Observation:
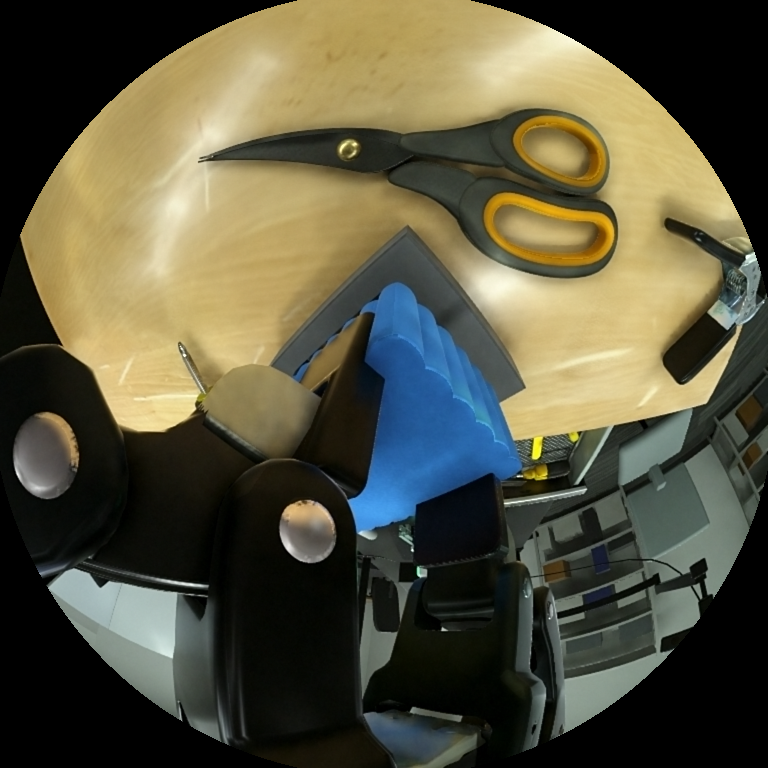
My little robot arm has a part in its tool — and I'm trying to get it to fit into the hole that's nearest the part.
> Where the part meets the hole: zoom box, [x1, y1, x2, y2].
[230, 120, 610, 500]
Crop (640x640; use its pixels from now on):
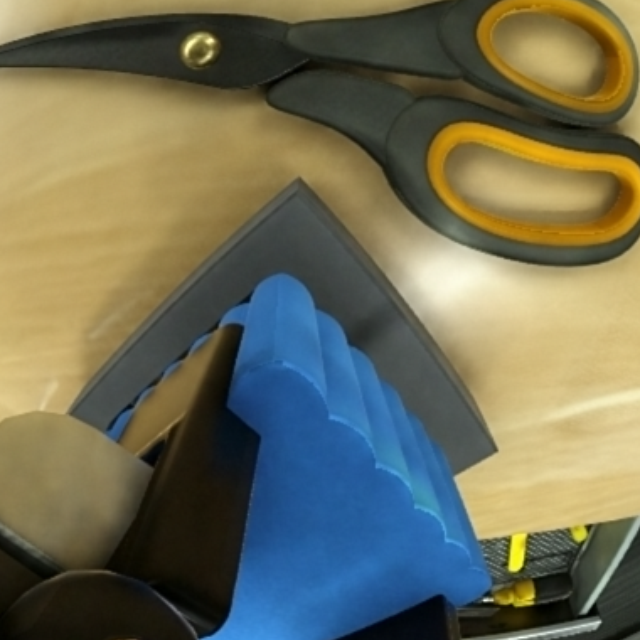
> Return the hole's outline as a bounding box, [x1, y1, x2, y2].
[97, 270, 412, 530]
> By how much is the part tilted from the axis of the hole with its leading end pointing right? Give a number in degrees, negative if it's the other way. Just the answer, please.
-1
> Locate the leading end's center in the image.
[239, 473]
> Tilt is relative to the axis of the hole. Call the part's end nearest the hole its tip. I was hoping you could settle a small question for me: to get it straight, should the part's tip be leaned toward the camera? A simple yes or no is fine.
Yes
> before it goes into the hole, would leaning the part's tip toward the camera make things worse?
no
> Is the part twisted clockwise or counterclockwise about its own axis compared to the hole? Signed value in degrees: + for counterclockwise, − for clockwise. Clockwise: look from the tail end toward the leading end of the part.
0
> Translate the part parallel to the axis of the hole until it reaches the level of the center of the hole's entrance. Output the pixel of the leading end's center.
[255, 384]
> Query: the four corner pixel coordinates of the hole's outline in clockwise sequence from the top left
[97, 434], [276, 270], [412, 423], [226, 530]
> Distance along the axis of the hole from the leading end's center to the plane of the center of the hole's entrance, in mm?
30 mm
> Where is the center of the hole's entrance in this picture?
[245, 428]
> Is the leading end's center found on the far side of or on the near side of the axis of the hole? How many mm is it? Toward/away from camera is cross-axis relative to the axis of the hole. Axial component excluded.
near side, 14 mm
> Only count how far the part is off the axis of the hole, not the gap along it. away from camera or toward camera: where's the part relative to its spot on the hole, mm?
toward camera, 14 mm
